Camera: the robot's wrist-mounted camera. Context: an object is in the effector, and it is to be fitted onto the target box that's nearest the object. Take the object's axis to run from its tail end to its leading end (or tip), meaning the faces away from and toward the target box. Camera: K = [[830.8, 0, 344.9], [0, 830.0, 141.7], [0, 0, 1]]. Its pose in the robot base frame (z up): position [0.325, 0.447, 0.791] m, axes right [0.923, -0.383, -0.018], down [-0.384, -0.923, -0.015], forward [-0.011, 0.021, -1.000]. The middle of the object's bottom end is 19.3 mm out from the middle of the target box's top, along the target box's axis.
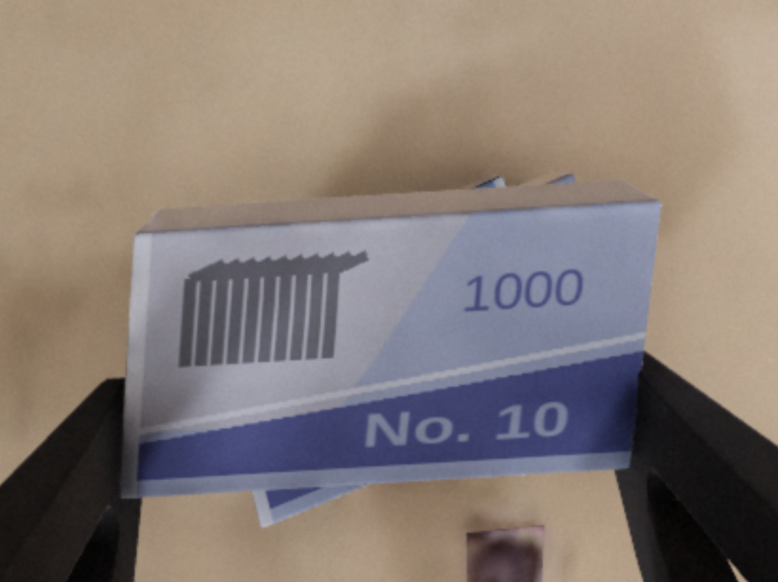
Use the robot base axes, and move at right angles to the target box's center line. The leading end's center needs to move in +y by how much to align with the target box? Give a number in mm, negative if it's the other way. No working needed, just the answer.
-11
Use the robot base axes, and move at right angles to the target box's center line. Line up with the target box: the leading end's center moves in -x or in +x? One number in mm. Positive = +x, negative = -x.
2
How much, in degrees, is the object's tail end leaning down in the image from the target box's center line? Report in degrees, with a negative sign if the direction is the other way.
9
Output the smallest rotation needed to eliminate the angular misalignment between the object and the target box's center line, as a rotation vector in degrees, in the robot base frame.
[-9, 2, 0]
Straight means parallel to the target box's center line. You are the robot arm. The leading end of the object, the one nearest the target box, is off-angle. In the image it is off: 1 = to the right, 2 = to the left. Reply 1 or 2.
2
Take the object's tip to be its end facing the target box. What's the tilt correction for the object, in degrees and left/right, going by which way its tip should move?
2° right
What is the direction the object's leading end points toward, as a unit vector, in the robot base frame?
[0.03, 0.16, -0.99]
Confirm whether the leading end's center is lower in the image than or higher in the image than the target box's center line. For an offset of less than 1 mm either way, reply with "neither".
higher
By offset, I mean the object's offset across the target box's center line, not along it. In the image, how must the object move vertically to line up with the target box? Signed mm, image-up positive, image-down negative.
-9 mm
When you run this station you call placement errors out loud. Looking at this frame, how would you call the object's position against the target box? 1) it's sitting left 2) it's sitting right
1
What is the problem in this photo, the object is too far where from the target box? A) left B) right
A
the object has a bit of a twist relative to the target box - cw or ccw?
cw
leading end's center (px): (378, 314)
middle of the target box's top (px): (416, 351)
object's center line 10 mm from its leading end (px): (382, 344)
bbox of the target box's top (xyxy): [209, 173, 627, 523]
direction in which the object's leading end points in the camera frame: [-0.01, -0.14, 0.99]
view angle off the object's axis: 20 degrees
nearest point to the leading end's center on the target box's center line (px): (426, 386)
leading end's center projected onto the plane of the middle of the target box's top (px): (375, 290)
